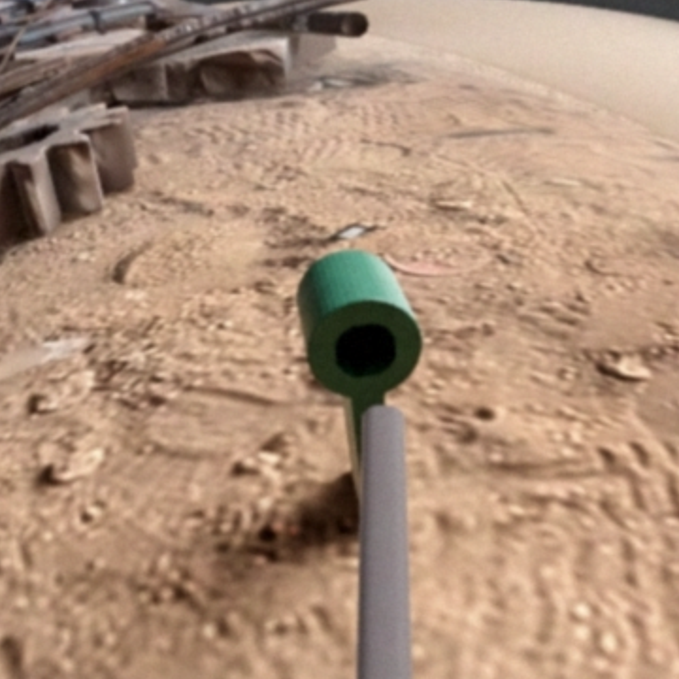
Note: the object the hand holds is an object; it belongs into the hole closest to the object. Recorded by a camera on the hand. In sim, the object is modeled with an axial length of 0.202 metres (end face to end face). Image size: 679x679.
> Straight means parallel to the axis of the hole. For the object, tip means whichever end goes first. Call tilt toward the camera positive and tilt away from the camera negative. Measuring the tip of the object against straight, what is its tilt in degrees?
+3°
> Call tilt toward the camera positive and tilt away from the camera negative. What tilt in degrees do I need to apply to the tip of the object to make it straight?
-3°
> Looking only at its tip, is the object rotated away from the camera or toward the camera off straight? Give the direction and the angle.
Toward the camera, 3°
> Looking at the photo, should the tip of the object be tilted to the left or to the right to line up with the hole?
To the left.
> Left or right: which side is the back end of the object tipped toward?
Left
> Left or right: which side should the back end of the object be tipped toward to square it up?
Right
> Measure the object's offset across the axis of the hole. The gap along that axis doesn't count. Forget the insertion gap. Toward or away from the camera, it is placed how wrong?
Too far away from the camera
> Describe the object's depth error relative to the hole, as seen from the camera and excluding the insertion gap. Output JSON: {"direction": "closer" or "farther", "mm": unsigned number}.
{"direction": "farther", "mm": 4.0}
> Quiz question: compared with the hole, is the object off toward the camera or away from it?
Away from it
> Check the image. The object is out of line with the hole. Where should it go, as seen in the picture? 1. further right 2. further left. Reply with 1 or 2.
1
